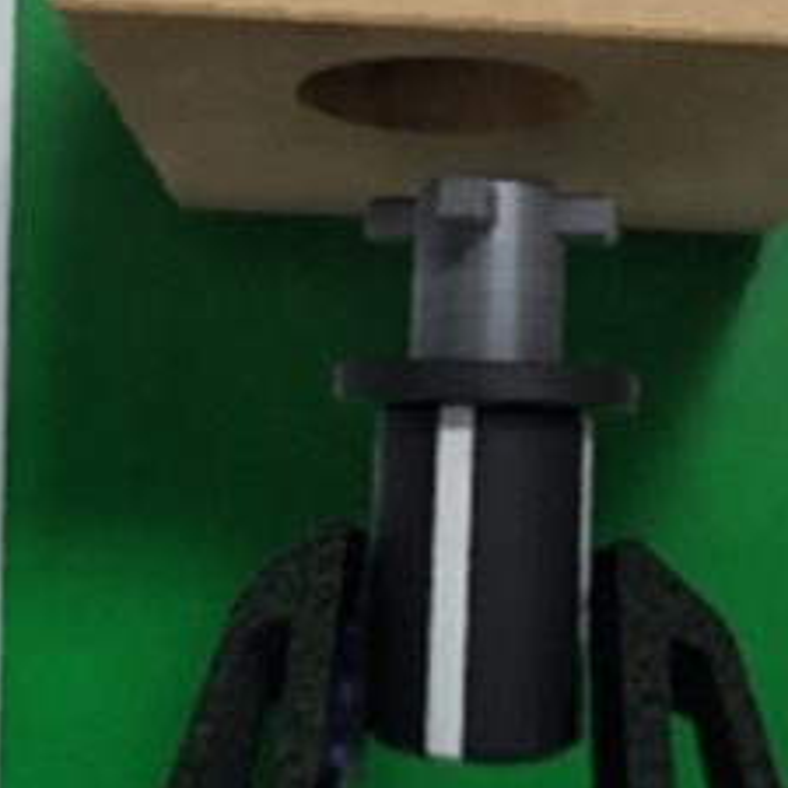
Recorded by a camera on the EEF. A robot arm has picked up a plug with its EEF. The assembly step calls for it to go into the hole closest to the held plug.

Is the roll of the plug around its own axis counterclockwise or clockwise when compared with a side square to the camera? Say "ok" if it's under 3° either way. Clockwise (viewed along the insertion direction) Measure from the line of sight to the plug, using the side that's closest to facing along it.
clockwise
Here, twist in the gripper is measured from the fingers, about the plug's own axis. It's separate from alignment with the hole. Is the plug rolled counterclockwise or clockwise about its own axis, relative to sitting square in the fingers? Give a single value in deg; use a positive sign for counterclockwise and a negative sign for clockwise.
-33
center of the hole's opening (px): (443, 99)
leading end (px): (491, 184)
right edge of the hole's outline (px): (592, 102)
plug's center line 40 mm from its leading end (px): (474, 688)
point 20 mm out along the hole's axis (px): (435, 339)
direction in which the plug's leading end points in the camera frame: [0.04, -0.99, 0.15]
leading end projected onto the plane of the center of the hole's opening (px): (494, 100)
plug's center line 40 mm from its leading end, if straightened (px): (478, 689)
